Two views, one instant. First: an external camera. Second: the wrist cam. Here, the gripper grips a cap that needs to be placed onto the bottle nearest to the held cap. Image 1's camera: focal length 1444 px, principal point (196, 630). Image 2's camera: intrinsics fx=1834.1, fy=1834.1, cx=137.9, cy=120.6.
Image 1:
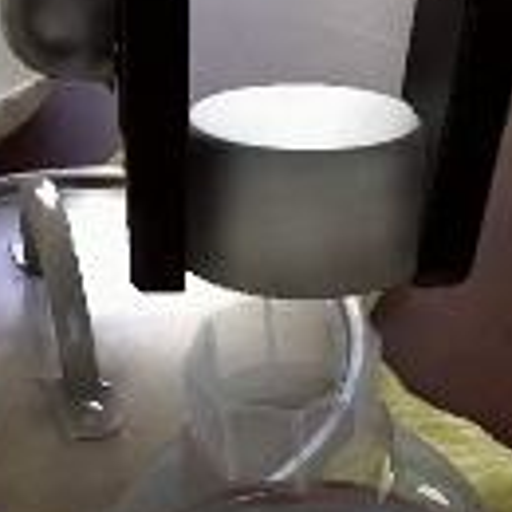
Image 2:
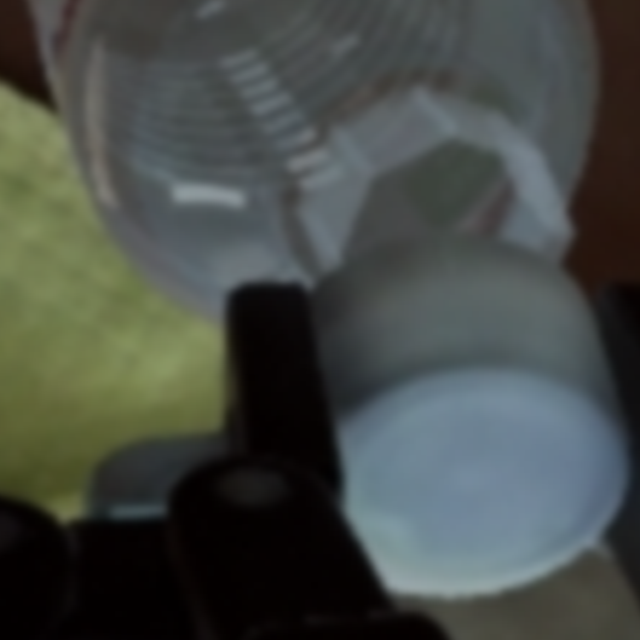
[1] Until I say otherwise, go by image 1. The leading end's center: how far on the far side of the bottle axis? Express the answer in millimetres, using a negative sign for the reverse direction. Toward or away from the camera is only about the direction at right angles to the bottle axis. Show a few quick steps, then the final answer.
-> Image 1: leading end at (299, 254), bottle at (280, 351)
Image 2: leading end at (435, 357), bottle at (451, 244)
Let g be the gap along the axis, d the offset away from image 1's camera, and s the offset to the right in image 1
s ≈ 2.9 mm
In image 1 it looks 11.5 mm out along the axis: 0.76 g + 0.65 d - 0.01 s = 11.5
In image 2 it looks -7.7 mm across the axis (right is positive): -0.68 d - 0.73 s = -7.7
Solving: g = 8.1 mm, d = 8.2 mm
Answer: +8.2
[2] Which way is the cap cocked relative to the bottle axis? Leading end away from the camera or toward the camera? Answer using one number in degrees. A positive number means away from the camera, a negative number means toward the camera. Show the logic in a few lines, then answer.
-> Leading end at (299, 254)
10 mm back along its center line: (302, 173)
If it were straight, that would be at (296, 184)
The difference has a component of 13.8 px away from the camera
At about 4.94 px/mm, that's 13.8 / 4.94 = 2.8 mm
Its rear end leans asin(2.8 / 10) = 16° that way, so its leading end points toward the camera
Answer: -16
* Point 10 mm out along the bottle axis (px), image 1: (276, 286)
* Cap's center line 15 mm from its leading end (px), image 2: (461, 473)
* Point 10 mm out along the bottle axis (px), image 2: (484, 285)
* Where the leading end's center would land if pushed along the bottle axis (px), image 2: (411, 321)
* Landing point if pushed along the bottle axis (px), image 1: (301, 308)
